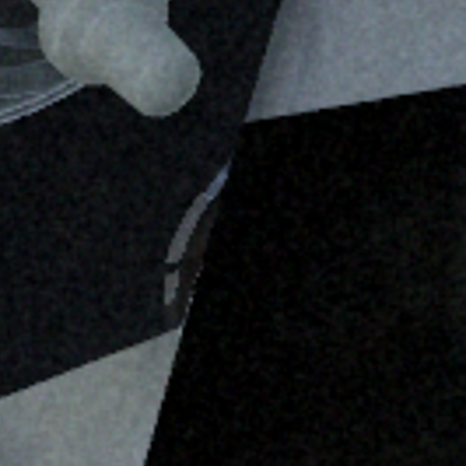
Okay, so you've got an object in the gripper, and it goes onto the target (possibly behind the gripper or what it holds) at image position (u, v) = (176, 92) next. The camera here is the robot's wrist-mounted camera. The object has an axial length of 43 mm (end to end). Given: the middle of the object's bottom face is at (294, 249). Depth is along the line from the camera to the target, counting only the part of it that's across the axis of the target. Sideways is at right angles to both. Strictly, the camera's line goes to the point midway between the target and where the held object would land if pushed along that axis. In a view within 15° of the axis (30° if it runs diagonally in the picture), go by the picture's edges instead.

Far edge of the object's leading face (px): (362, 311)
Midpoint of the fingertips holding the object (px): (406, 270)
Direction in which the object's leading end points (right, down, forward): [-0.57, -0.40, 0.71]
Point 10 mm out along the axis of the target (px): (221, 136)
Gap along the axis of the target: 26.8 mm
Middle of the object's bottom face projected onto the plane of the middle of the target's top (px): (167, 121)
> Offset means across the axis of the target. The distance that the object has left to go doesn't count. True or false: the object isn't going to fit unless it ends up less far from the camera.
True
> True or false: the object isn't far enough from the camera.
False
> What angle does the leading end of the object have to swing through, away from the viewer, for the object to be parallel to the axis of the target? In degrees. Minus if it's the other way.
-15.5
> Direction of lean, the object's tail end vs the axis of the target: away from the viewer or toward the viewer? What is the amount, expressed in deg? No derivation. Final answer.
Toward, 15.5°
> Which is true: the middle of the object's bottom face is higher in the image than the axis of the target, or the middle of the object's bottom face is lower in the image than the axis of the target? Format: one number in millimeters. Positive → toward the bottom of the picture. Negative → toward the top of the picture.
3.5
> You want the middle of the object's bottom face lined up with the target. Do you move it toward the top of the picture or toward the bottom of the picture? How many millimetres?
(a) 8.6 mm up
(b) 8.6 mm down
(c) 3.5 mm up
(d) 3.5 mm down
c
